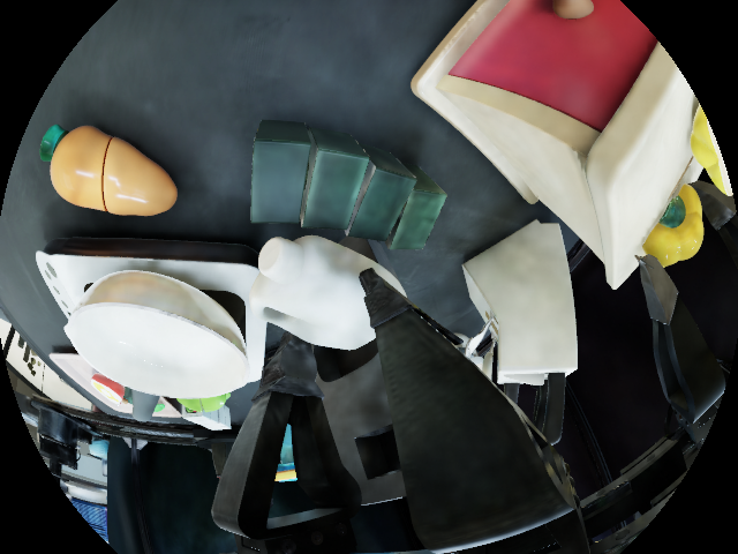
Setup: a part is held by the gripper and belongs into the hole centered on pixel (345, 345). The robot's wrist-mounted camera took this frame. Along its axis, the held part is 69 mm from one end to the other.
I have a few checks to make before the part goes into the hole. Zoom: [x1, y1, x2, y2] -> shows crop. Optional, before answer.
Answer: [210, 170, 540, 500]
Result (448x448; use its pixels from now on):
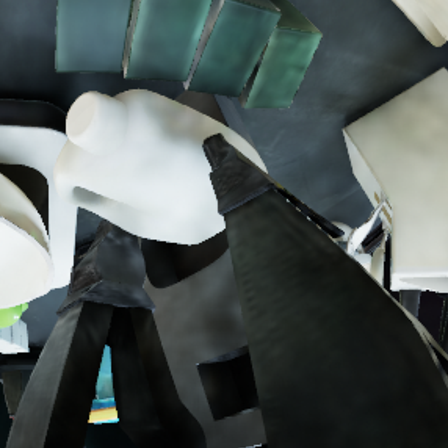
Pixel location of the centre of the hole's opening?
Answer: (184, 237)
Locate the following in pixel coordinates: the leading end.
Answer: (216, 193)
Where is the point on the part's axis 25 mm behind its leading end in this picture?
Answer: (176, 178)
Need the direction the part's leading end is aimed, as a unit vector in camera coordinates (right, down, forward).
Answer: [0.48, 0.29, 0.83]
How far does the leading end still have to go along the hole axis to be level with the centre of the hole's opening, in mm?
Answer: 3.4 mm
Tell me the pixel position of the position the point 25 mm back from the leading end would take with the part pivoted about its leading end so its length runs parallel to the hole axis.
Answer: (171, 167)
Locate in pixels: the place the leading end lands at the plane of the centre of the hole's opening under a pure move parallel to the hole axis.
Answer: (221, 196)
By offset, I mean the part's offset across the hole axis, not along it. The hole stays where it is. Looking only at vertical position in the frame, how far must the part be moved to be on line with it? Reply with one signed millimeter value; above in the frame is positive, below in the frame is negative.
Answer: -20.0 mm
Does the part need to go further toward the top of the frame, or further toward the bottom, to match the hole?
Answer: Further toward the bottom
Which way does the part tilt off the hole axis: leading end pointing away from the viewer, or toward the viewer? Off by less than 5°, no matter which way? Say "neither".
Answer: away
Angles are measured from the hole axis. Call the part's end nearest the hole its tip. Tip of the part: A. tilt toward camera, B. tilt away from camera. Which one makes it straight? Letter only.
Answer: A
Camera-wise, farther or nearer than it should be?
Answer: Nearer
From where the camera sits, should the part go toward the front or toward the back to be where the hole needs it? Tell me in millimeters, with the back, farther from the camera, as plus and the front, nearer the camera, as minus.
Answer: +7.8 mm
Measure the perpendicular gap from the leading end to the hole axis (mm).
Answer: 21.5 mm
